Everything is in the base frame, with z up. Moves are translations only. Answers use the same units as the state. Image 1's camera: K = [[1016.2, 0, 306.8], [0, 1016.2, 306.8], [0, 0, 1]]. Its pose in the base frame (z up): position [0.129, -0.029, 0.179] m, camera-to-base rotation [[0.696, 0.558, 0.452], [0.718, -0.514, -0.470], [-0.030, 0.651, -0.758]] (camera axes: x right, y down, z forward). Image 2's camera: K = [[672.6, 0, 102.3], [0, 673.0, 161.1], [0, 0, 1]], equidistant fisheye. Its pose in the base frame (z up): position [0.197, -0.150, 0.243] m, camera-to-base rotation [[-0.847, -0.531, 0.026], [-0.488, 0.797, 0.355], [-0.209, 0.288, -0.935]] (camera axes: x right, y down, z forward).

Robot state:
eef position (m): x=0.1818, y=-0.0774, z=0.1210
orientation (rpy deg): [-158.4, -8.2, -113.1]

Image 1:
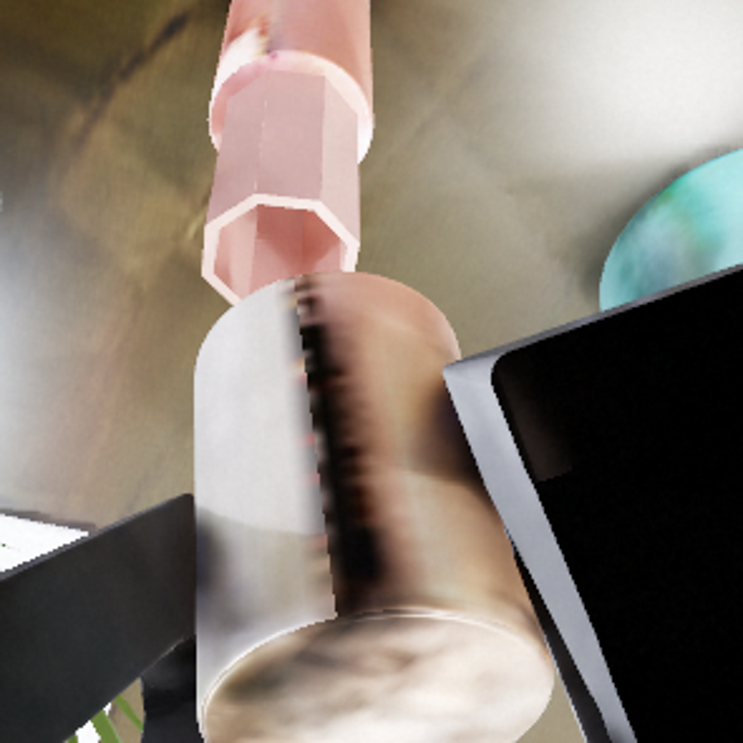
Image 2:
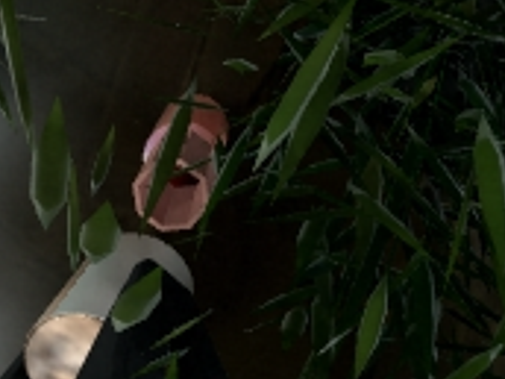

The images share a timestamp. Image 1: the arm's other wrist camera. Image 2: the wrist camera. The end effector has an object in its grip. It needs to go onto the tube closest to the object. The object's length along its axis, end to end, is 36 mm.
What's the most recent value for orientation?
[-158.4, -8.2, -113.1]
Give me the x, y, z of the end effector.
x=0.1818, y=-0.0774, z=0.1210
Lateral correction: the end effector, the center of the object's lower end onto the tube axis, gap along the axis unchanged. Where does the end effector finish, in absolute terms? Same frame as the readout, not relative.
x=0.1843, y=-0.0887, z=0.1210
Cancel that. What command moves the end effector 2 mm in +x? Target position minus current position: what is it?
x=0.0020, y=0.0000, z=0.0000
